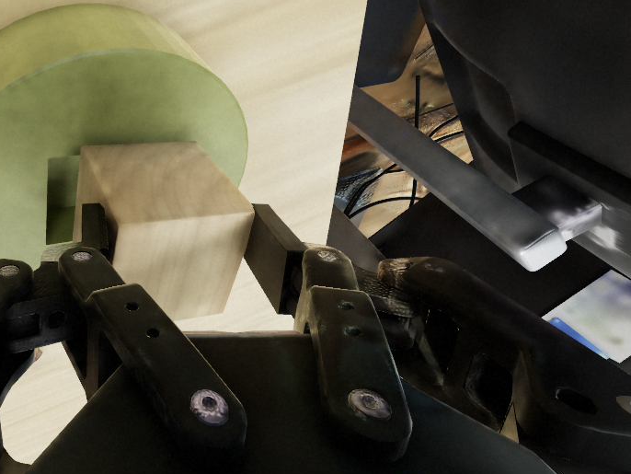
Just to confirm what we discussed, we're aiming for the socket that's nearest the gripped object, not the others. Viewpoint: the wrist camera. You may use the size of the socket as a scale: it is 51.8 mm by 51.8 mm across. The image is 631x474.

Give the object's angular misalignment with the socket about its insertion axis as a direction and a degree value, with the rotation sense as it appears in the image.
clockwise 2 deg
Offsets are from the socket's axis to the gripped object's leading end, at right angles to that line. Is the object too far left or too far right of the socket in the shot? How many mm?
Right, 12.5 mm
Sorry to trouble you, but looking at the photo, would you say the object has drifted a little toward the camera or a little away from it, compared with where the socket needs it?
toward
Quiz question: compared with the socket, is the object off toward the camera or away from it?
Toward it
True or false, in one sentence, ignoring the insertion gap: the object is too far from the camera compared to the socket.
False, it is not too far from the camera.
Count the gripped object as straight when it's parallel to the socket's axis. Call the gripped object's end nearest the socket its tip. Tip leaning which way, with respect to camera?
Away from the camera.
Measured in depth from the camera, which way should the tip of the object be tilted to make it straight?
Toward the camera
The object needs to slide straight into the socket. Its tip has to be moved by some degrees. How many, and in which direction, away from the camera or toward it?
6 degrees, toward the camera.
